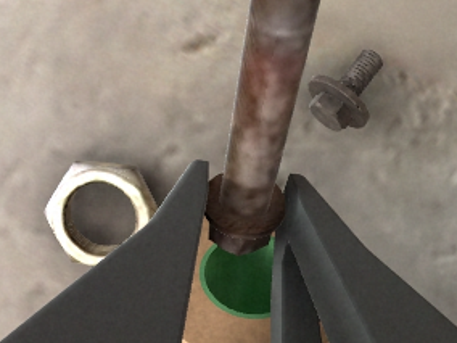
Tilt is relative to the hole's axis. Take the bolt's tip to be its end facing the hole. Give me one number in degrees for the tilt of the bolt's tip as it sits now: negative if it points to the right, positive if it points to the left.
+4°
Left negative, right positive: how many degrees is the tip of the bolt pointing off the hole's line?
-4°
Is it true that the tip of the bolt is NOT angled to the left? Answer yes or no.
no
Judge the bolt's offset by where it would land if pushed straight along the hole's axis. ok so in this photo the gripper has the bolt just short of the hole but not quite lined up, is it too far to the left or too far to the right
too far to the left
